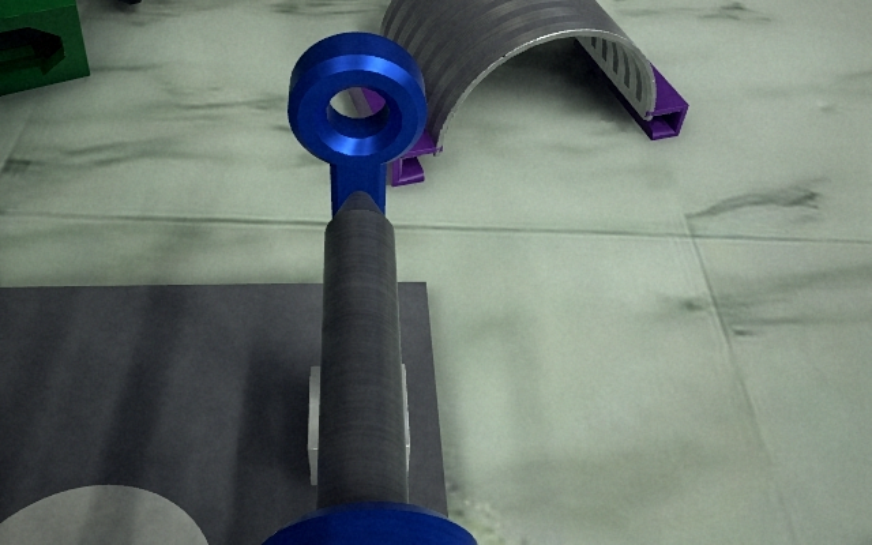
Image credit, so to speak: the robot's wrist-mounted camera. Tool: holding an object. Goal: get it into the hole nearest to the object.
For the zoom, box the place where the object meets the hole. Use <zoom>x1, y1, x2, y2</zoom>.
<zoom>150, 0, 540, 390</zoom>
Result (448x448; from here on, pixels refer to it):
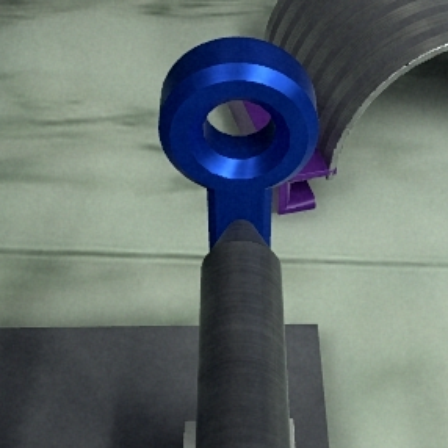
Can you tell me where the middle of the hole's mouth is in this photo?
[239, 139]
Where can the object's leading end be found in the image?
[240, 228]
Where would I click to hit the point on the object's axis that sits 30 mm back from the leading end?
[242, 378]
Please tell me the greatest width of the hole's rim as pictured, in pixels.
95 px
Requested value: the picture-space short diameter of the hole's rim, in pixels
76 px
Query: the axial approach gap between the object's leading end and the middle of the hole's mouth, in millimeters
24 mm
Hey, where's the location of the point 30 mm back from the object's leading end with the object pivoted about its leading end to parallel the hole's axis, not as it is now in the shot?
[244, 379]
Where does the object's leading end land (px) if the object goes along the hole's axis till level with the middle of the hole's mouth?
[239, 136]
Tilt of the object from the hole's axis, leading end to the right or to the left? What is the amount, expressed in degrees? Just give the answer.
right, 0.4°
